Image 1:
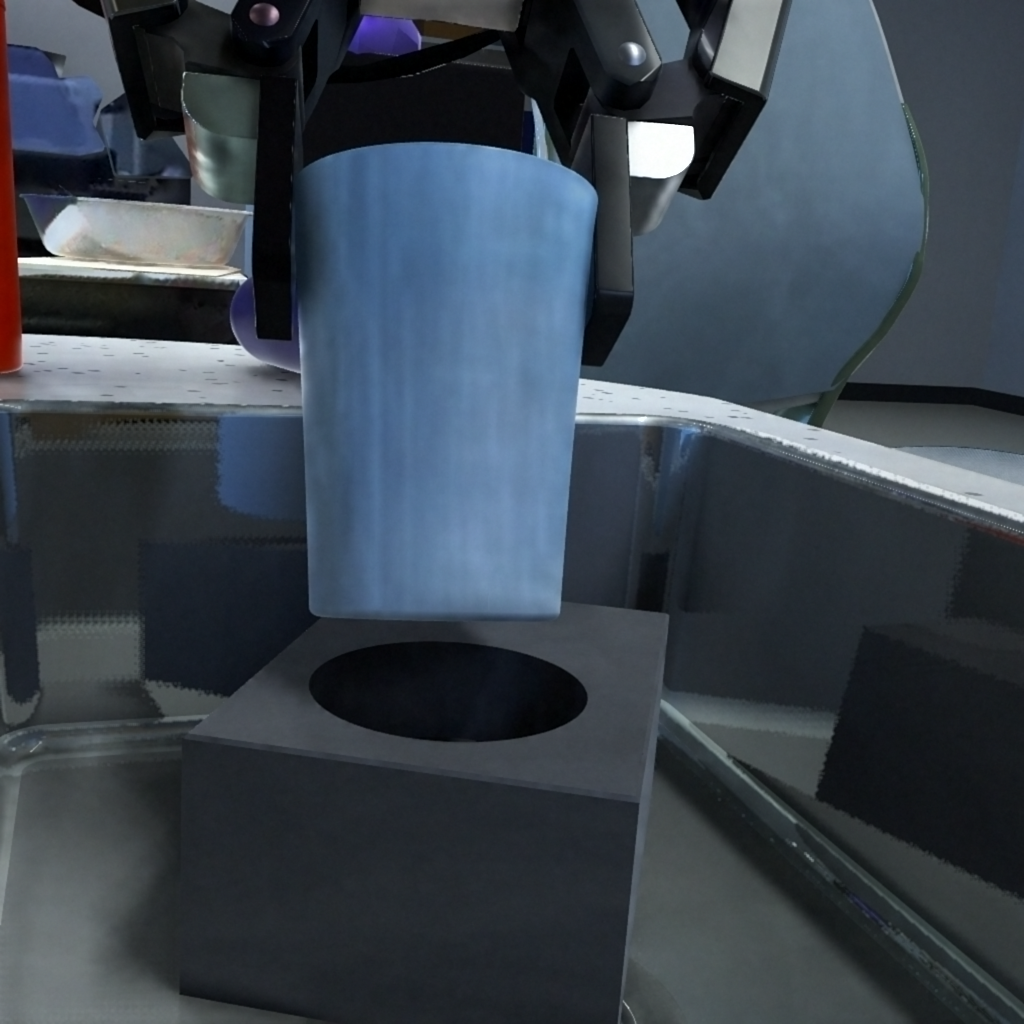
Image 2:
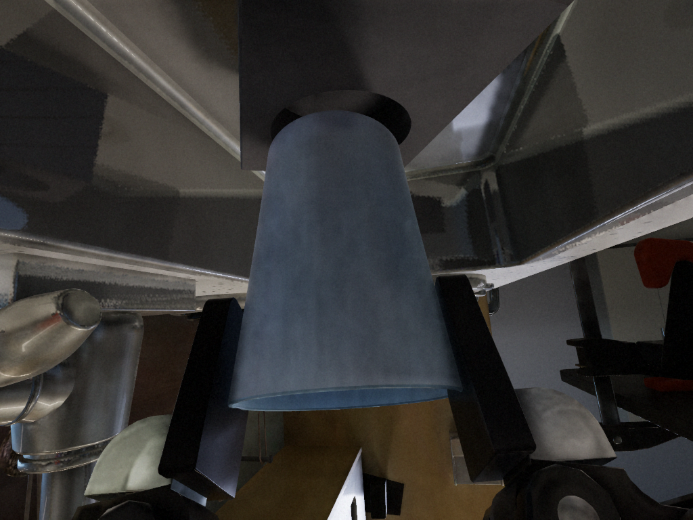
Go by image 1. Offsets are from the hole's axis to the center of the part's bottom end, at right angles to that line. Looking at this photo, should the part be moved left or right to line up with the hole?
It should be moved right.
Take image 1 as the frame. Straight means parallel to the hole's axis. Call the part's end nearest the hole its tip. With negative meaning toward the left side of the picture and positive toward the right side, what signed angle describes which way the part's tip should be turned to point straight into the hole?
-1.9°
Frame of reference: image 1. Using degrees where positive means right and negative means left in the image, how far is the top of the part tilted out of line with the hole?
-1.9°
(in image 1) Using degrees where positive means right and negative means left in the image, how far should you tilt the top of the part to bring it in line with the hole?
1.9°
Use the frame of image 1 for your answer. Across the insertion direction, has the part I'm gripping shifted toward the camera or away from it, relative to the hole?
It has shifted away from the camera.
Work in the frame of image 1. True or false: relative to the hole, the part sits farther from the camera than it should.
True
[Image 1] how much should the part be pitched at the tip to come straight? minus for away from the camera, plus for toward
-16.4°
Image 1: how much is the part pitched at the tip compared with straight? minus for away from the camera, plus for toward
+16.4°
